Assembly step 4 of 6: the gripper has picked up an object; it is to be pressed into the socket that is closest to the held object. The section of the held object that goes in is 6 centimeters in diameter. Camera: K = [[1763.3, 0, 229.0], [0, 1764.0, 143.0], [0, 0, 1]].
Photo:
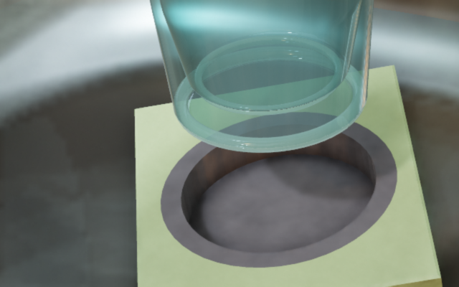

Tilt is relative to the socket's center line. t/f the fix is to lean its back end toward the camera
true
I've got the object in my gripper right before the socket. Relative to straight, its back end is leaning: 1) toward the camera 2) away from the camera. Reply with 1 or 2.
2
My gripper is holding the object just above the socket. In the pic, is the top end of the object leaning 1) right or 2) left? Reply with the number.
1
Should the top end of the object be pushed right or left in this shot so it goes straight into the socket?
Left.
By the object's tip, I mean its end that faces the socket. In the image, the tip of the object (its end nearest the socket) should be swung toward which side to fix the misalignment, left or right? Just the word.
right
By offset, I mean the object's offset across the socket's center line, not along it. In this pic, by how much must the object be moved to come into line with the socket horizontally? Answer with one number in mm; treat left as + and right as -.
+2.6 mm
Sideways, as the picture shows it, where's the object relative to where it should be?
Too far right
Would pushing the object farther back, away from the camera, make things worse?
No
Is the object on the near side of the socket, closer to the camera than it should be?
Yes
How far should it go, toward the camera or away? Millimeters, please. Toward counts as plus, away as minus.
-3.5 mm
